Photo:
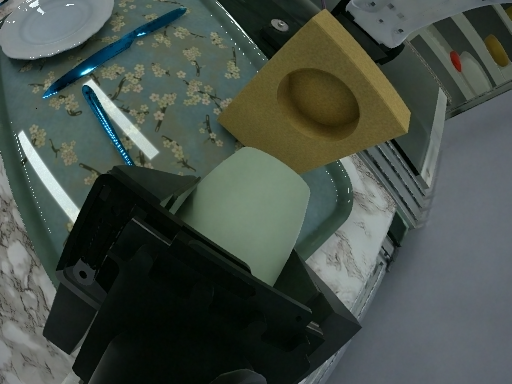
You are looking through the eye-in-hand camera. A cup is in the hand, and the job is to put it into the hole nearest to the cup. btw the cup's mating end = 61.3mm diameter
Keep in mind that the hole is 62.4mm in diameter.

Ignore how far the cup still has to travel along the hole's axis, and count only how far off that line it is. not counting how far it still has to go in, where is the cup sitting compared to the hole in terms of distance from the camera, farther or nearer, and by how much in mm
farther, 9.8 mm

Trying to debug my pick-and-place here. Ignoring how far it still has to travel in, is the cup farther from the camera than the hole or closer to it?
Farther

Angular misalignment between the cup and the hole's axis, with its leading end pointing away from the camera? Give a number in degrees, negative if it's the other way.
-18.5

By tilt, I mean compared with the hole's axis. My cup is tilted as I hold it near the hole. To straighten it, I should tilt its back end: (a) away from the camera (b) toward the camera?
b

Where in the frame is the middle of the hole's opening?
(316, 107)

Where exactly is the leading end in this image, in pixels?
(275, 171)

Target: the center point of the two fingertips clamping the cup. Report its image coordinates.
(229, 230)

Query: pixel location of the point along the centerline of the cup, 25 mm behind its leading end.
(252, 205)

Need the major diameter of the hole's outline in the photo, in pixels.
89

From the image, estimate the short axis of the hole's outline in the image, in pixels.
66

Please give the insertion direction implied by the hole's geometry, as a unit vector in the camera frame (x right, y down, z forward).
[0.50, -0.74, 0.45]

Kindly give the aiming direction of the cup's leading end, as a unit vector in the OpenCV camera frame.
[0.55, -0.82, 0.14]

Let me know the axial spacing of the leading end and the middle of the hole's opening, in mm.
57.5

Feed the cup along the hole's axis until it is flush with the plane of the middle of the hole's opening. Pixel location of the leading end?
(311, 116)

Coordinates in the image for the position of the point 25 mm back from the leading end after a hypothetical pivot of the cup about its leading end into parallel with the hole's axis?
(255, 203)
